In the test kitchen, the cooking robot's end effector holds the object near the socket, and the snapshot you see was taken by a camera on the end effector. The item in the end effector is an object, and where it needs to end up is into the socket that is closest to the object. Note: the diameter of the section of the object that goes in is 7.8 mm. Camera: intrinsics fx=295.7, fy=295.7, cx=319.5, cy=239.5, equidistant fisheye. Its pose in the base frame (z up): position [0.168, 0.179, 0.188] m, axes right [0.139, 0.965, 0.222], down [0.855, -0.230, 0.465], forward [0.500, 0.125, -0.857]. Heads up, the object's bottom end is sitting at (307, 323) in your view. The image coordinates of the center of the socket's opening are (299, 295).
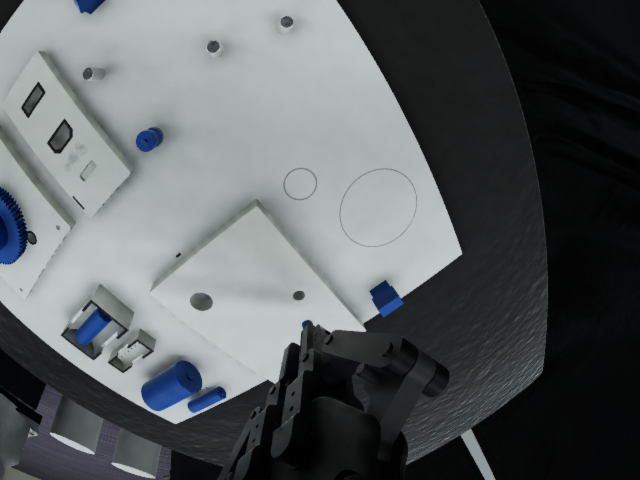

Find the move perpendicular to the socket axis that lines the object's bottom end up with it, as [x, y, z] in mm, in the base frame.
[-10.0, -0.5, 0.0]

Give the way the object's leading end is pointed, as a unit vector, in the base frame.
[-0.01, 0.00, -1.00]

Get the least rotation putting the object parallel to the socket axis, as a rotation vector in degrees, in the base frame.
[0, -1, 0]

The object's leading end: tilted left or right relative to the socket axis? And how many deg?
Hard to tell from this view: somewhere between 6.0° left and 29.0° right. I'd look again from closer, or from another side.

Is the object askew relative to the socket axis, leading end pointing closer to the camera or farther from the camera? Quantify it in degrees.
Can't tell exactly from this view: probably between 30.0° closer and 5.0° farther. A closer look or another angle would help.

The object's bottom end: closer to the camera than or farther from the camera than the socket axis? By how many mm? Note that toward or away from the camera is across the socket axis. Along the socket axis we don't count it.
farther, 10 mm
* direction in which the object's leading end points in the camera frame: [-0.23, -0.47, 0.85]
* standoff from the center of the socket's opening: 20 mm
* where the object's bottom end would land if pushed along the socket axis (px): (302, 305)
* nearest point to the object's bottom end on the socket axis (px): (303, 313)
